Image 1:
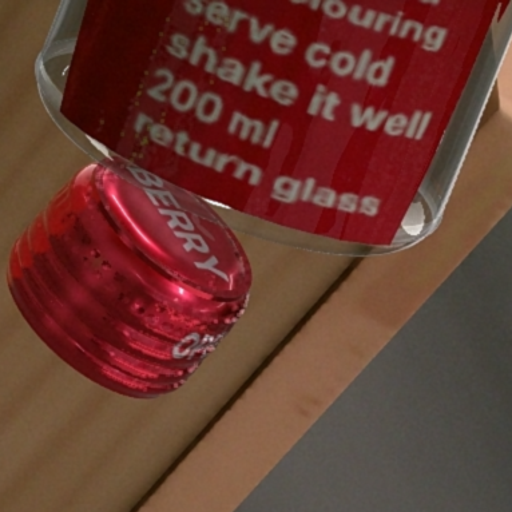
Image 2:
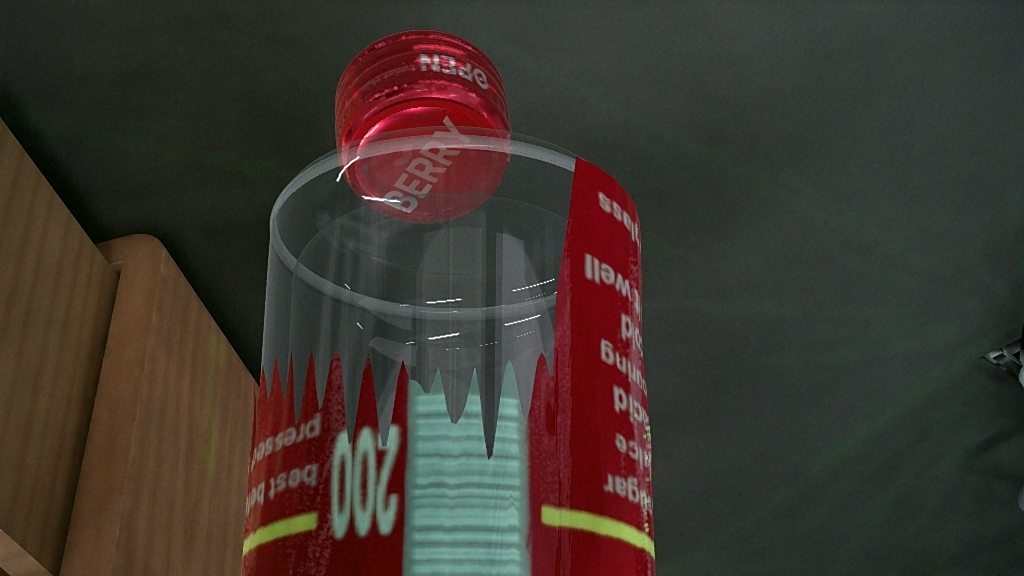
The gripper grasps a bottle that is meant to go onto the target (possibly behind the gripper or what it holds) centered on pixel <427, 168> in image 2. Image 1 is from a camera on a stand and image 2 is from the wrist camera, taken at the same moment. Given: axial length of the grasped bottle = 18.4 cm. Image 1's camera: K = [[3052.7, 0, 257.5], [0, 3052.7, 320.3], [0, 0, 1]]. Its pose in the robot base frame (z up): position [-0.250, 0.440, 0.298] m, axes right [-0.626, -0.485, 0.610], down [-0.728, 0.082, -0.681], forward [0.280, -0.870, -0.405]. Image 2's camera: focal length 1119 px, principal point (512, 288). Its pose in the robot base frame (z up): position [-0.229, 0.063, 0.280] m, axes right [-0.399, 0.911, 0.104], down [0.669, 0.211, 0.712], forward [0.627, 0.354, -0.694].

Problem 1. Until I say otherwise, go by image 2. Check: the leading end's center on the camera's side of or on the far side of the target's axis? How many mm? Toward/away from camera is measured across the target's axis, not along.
Camera's side, 0.1 mm

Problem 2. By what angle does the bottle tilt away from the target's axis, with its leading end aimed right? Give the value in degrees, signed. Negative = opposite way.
+6

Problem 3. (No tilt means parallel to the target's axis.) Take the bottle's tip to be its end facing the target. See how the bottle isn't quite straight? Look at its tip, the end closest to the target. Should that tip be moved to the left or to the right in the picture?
Left

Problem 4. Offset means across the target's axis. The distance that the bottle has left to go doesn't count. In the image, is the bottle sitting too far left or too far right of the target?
Right

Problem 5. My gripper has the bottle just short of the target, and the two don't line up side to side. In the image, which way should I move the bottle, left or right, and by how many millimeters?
Left, 3.7 mm

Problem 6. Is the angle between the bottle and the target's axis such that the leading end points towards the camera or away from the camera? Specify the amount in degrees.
Towards, 18°

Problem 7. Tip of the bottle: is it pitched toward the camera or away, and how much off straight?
Toward, 18°
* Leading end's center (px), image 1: (227, 169)
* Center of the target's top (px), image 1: (178, 221)
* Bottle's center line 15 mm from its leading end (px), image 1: (271, 59)
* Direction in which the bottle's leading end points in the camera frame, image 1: [-0.36, 0.87, 0.33]
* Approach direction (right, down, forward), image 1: [-0.61, 0.68, 0.40]
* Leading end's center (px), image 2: (455, 213)
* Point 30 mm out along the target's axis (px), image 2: (438, 307)
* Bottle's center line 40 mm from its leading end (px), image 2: (450, 473)
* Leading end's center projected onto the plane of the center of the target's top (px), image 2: (450, 165)
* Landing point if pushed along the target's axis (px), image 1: (173, 232)

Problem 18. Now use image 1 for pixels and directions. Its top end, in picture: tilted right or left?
left

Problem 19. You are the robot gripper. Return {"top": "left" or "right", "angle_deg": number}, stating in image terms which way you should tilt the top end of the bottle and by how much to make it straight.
{"top": "right", "angle_deg": 18}
